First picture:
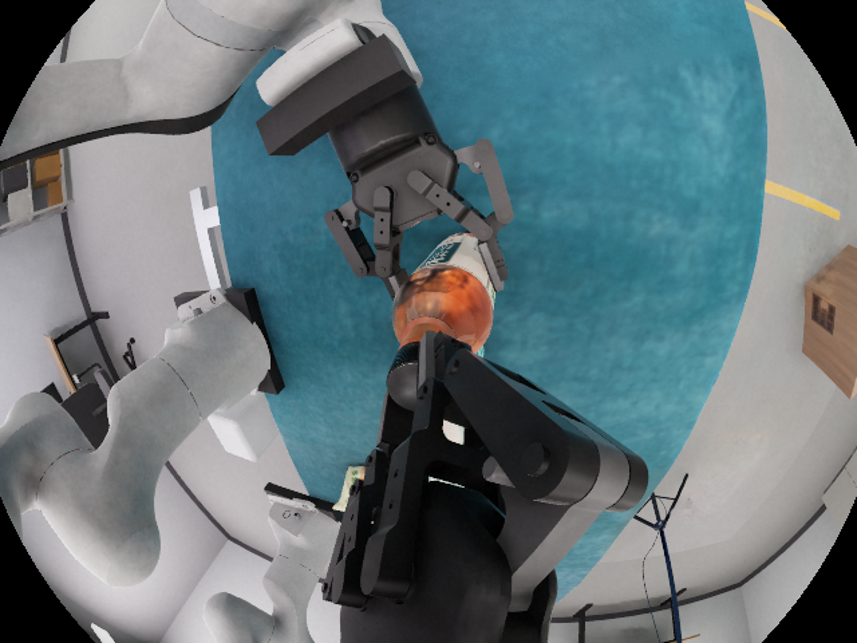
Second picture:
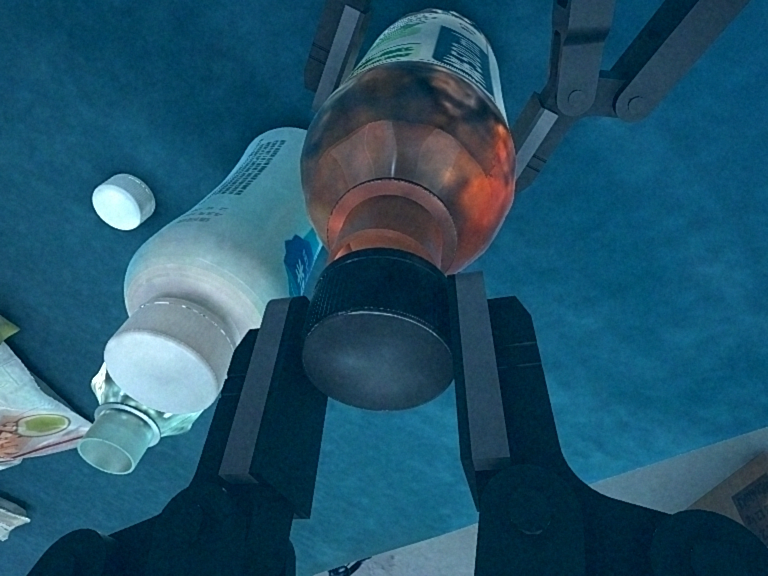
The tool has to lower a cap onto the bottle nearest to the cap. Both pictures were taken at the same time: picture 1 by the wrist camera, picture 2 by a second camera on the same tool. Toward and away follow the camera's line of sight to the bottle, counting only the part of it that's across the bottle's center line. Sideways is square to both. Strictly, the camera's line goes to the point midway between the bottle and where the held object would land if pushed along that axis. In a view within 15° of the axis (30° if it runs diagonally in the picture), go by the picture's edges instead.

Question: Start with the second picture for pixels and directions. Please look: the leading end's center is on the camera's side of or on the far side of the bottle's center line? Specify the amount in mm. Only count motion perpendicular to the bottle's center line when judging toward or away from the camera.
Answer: 1.9 mm to the far side
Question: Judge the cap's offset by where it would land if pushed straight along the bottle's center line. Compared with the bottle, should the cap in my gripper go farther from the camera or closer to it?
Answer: It should go closer to the camera.
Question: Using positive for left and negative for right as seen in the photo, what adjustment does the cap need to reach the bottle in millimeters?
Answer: +1.8 mm
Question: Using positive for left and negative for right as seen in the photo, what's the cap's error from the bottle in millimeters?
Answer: -1.8 mm
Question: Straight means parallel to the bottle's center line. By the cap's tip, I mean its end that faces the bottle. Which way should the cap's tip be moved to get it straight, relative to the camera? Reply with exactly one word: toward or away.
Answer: away
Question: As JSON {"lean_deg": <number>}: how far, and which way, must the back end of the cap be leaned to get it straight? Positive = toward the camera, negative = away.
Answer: {"lean_deg": 5}
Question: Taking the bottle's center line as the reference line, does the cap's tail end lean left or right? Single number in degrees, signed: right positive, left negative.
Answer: 5
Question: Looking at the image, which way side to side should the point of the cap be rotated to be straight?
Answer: Right
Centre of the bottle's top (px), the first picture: (421, 359)
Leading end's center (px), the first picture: (423, 367)
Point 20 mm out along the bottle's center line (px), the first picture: (410, 382)
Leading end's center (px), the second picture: (383, 304)
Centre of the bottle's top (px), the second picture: (381, 279)
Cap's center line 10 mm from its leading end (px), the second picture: (380, 339)
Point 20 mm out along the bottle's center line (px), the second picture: (365, 340)
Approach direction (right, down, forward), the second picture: [0.14, -0.58, 0.80]
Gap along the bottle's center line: 5.8 mm
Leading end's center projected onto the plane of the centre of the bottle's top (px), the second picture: (387, 288)
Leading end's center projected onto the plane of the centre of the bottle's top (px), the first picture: (426, 360)
